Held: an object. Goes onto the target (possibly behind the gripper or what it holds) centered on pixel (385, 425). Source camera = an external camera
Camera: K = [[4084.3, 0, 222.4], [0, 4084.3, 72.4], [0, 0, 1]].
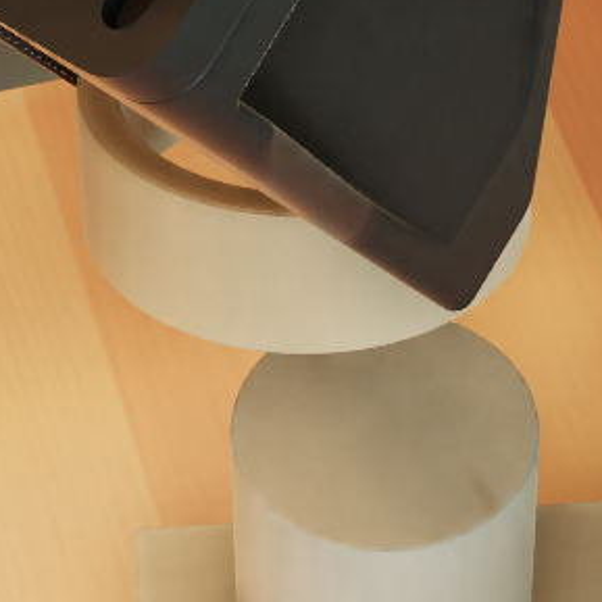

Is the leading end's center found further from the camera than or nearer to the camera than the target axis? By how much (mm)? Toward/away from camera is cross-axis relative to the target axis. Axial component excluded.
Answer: Further, 6.3 mm

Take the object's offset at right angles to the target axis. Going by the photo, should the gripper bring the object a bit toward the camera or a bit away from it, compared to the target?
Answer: A bit toward the camera, 6.3 mm.

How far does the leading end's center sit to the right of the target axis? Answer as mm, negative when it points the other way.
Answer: -7.0

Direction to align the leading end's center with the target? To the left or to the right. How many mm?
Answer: Right, 7.0 mm

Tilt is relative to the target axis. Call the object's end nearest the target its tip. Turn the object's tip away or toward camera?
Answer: away

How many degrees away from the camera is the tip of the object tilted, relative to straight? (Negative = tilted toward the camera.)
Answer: -12°
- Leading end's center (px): (306, 216)
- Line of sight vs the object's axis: 53 degrees
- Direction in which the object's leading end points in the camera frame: [0.02, 0.82, 0.57]
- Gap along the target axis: 22.3 mm
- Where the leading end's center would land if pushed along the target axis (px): (309, 372)
